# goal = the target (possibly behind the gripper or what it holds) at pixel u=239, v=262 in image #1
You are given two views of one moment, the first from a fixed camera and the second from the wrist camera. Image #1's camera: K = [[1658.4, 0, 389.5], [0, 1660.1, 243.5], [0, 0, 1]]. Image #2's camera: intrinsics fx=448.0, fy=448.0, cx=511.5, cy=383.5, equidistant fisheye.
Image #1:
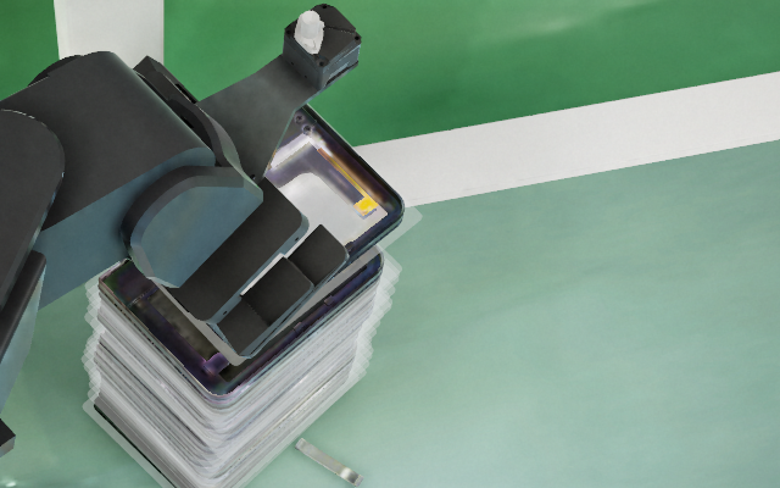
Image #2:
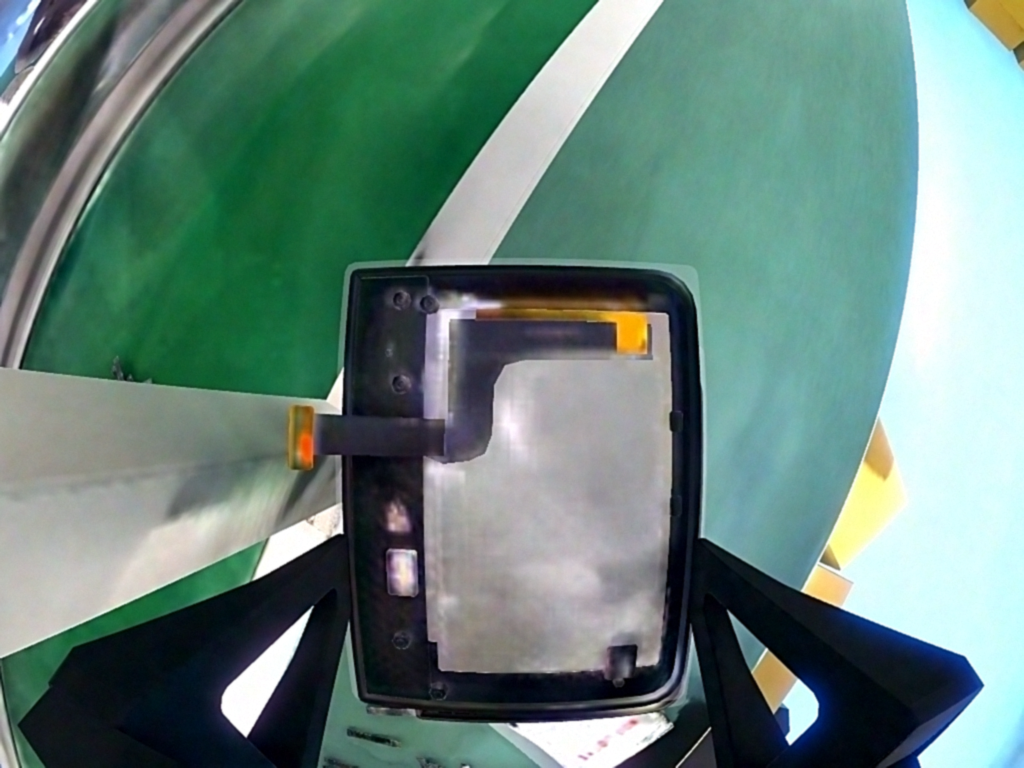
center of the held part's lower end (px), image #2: (521, 503)
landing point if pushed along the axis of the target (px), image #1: (263, 233)
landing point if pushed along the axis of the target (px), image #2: (521, 495)
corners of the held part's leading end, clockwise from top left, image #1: (100, 226), (292, 88), (424, 217), (235, 368)
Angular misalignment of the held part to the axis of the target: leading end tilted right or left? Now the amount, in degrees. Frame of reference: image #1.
left, 1°
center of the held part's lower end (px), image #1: (265, 221)
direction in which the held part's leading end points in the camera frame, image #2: [0.00, 0.09, 1.00]
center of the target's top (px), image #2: (536, 563)
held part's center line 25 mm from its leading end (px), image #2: (524, 524)
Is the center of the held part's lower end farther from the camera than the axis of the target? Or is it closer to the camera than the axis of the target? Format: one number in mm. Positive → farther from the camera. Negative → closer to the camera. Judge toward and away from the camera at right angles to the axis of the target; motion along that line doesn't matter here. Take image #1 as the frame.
18
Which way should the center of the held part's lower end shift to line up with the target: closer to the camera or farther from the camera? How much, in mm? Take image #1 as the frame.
closer, 18 mm
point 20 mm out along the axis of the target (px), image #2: (539, 587)
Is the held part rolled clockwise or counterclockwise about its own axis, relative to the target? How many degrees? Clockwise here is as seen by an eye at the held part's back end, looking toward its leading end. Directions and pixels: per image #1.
clockwise, 1°
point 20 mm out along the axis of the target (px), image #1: (241, 244)
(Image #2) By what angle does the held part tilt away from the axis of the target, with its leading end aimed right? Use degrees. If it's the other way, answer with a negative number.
-1
